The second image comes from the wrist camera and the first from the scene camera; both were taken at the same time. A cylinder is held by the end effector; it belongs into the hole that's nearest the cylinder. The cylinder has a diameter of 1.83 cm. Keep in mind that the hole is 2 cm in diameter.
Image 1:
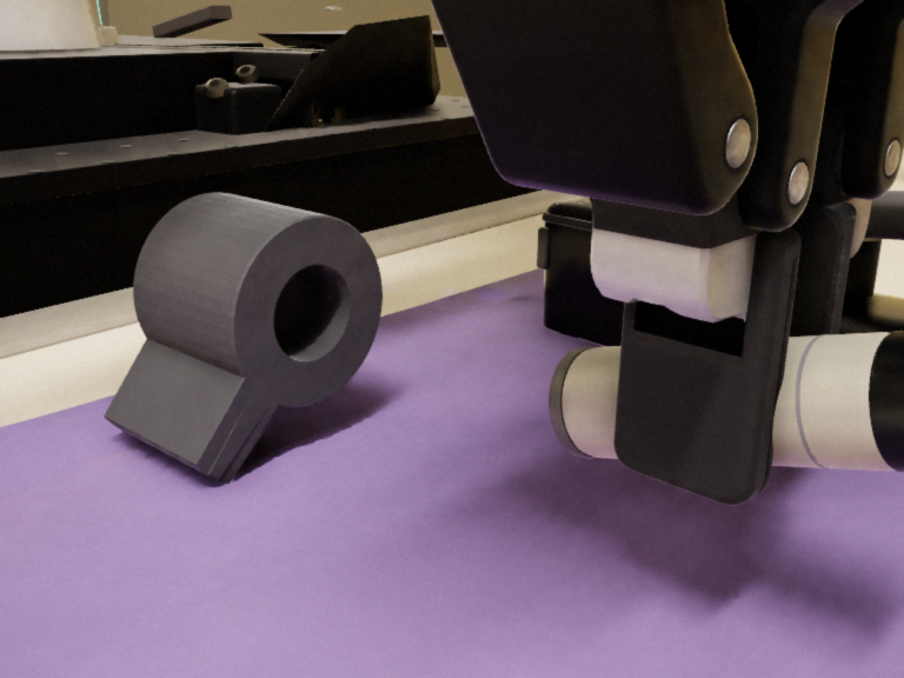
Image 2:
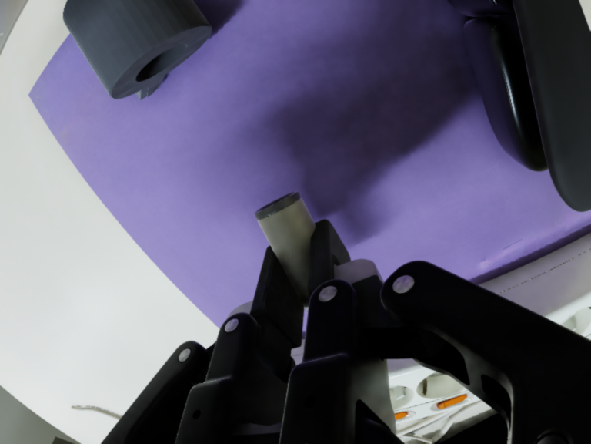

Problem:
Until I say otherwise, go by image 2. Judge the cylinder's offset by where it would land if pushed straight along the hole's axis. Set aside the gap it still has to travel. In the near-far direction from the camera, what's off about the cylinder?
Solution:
It's too far from the camera.

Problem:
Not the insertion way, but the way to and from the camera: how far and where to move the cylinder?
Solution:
0.7 mm closer to the camera

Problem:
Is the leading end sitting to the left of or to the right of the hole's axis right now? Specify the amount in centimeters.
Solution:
Right, 0.53 cm

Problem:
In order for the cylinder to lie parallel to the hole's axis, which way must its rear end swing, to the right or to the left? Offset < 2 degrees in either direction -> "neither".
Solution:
Right

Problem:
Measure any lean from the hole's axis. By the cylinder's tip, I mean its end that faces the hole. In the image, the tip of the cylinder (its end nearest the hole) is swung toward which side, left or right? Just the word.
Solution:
right

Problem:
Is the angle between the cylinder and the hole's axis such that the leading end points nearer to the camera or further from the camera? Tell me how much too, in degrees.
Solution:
Further, 14.8 degrees

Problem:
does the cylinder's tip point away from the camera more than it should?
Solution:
yes

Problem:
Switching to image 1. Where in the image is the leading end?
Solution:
(582, 402)

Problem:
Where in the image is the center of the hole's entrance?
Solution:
(313, 313)

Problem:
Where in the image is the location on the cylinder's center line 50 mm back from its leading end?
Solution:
(889, 401)

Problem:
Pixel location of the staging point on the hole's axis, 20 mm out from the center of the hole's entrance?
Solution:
(383, 335)

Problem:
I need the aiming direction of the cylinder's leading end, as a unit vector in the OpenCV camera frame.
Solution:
[-0.70, 0.05, 0.71]

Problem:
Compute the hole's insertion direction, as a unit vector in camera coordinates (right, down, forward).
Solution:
[-0.74, -0.23, 0.63]

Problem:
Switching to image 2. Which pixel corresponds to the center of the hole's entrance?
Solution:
(161, 62)

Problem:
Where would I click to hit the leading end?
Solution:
(275, 201)

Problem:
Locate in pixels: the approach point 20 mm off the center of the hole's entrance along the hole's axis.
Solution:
(194, 110)

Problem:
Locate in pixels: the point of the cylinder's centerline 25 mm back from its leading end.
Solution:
(306, 261)

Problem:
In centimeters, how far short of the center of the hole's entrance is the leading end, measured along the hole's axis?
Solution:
6.23 cm

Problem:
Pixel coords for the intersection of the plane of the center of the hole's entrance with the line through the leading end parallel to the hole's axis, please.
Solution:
(175, 54)

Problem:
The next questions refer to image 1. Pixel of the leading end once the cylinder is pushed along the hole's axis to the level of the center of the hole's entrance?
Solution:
(331, 321)

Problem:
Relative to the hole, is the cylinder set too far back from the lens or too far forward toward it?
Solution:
Too far back from the lens, 5.4 mm.

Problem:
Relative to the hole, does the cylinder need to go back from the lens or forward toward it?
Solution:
Forward toward the lens, 5.4 mm.

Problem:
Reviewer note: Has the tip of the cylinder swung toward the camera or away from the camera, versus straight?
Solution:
The tip has swung 8.4° away from the camera.

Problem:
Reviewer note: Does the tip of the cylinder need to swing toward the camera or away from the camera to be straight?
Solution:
The tip needs to swing 8.4° toward the camera.
